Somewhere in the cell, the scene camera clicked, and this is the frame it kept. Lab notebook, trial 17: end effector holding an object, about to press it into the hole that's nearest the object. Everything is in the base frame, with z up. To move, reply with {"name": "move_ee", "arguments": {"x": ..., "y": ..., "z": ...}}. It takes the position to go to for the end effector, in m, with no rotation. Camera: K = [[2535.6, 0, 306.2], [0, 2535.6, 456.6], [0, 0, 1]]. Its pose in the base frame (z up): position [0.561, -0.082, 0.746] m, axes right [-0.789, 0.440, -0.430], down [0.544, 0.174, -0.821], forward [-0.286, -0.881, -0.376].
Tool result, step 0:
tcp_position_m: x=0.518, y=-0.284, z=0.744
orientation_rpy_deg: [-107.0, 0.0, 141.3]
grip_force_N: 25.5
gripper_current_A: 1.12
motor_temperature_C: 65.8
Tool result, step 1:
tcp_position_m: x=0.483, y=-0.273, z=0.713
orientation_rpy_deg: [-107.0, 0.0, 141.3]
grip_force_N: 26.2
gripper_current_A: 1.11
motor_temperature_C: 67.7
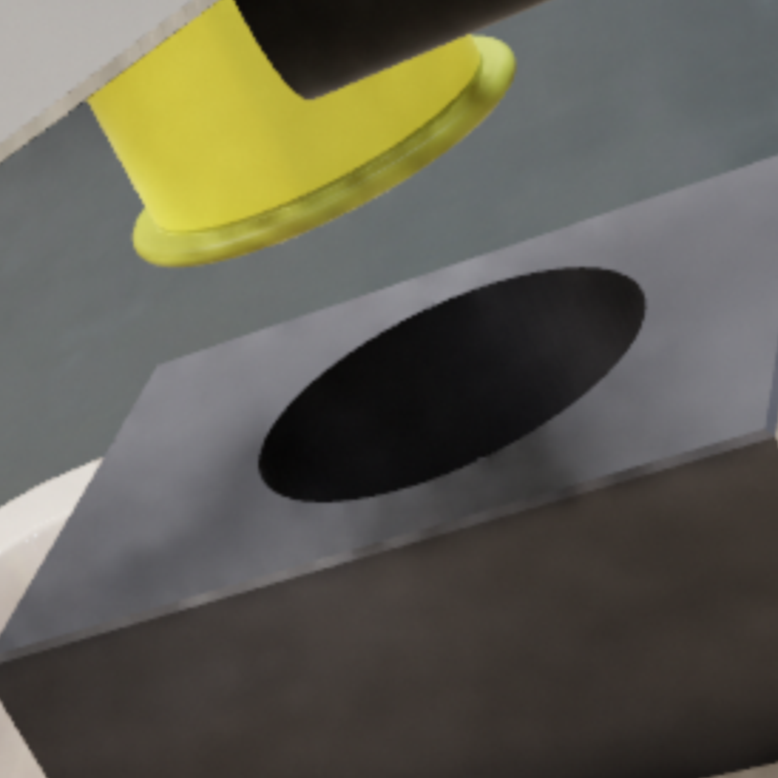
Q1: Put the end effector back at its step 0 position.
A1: {"name": "move_ee", "arguments": {"x": 0.518, "y": -0.284, "z": 0.744}}
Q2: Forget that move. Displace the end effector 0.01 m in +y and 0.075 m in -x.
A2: {"name": "move_ee", "arguments": {"x": 0.408, "y": -0.263, "z": 0.713}}
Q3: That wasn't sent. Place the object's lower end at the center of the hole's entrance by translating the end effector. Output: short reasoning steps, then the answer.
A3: Now at x=0.483, y=-0.273, z=0.713
Move by x=0.000, y=0.003, z=-0.021
x: 0.483 + 0.000 = 0.483
y: -0.273 + 0.003 = -0.270
z: 0.713 - 0.021 = 0.692
Answer: {"name": "move_ee", "arguments": {"x": 0.483, "y": -0.270, "z": 0.692}}
